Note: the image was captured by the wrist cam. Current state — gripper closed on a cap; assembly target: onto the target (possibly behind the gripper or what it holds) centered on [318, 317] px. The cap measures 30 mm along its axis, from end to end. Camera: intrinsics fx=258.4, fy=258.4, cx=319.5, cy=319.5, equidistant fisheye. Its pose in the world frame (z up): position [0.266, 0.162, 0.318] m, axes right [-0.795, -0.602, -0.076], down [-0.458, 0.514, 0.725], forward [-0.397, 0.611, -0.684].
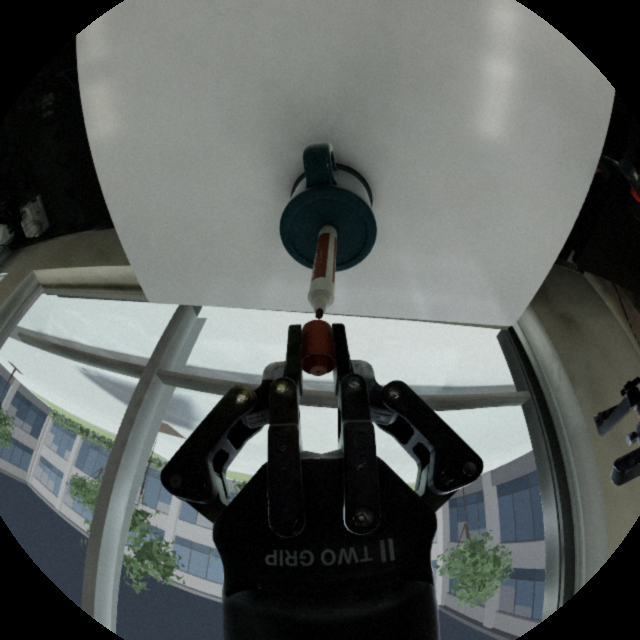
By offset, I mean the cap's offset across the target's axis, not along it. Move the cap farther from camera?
No
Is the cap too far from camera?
Yes
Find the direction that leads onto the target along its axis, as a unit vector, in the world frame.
[0.00, 0.00, -1.00]
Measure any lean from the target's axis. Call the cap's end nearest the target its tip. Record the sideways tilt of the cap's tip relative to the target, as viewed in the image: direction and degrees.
Left, 6°
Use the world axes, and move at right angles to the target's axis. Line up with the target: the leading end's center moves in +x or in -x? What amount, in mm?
0.6 mm +x
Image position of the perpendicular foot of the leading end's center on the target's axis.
(317, 329)
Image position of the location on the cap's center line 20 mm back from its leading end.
(317, 356)
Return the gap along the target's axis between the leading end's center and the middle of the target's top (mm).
9.8
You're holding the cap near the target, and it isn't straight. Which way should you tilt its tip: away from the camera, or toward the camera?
toward
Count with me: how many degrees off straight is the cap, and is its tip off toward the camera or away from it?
5 degrees, away from the camera.
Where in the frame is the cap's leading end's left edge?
(301, 330)
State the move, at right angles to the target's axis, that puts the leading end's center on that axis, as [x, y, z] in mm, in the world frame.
[0.6, -1.4, 0.0]
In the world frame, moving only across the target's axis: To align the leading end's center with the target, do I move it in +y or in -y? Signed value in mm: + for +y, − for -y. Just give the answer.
-1.4
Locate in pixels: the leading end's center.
(317, 330)
